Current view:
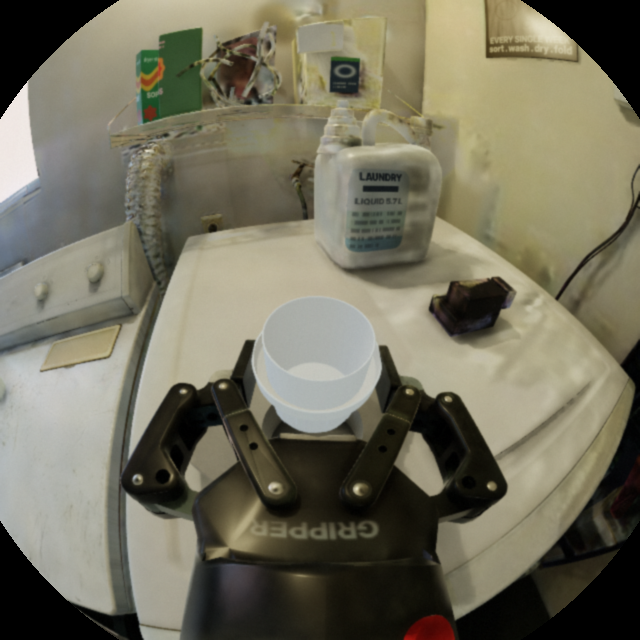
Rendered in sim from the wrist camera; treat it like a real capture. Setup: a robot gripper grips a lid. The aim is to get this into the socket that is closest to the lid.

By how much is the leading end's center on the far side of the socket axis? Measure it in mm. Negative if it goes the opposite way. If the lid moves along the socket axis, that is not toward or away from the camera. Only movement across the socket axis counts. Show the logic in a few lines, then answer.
Leading end at [313, 395], socket at [312, 427]
Gap along the axis ≈ 4.8 mm
Pushed straight in, it lands at [313, 398]
Its miss has a component of 28.4 px away from the camera
Scale that way ≈ 1.24 px/mm
Offset = 28.4 / 1.24 = 22.9 mm
Answer: 22.9
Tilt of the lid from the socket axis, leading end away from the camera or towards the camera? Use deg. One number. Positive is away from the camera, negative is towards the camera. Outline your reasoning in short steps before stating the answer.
If it were straight, the lid would be seen about 34° from end-on
It's seen about 29° from end-on
Its upper end leans 34 - 29 = 5° towards the camera, so its leading end points away from the camera
Answer: 5
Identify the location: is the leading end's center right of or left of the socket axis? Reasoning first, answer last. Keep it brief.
Leading end at [313, 395], socket at [312, 427]
Gap along the axis ≈ 4.8 mm
Pushed straight in, it lands at [313, 398]
Its miss has a component of 2.9 px right
Scale that way ≈ 1.46 px/mm
Offset = 2.9 / 1.46 = 2.0 mm
Answer: Right
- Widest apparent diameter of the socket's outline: 101 px
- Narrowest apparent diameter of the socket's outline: 88 px
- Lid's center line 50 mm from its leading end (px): [317, 350]
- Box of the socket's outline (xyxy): [261, 386, 362, 475]
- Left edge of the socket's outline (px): [261, 428]
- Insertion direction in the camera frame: [0.00, 0.77, 0.64]
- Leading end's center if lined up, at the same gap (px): [312, 424]
